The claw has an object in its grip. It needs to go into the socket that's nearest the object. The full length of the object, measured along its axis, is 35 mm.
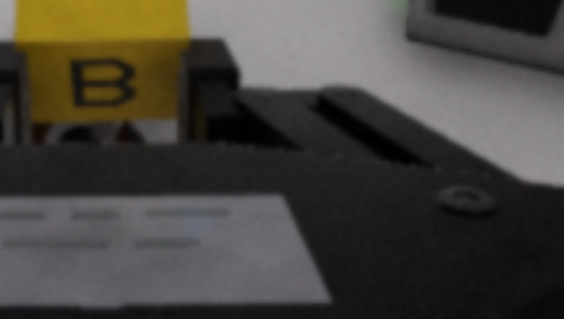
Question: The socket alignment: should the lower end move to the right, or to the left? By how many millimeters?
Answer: left, 4.4 mm

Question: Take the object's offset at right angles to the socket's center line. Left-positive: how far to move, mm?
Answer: 4.4 mm

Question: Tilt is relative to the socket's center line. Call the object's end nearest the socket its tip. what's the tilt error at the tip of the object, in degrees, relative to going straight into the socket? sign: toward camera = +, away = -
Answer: +10°

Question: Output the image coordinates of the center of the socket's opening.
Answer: (80, 149)

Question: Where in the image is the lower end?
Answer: (104, 130)

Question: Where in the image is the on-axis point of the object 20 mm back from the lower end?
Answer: (103, 69)

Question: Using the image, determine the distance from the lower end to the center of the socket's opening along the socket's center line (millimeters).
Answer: 9.3 mm

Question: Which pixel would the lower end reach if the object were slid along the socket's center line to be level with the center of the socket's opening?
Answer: (104, 147)

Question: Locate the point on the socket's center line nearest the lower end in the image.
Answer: (79, 132)

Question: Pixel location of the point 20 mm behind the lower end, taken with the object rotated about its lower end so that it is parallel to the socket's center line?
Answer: (105, 88)
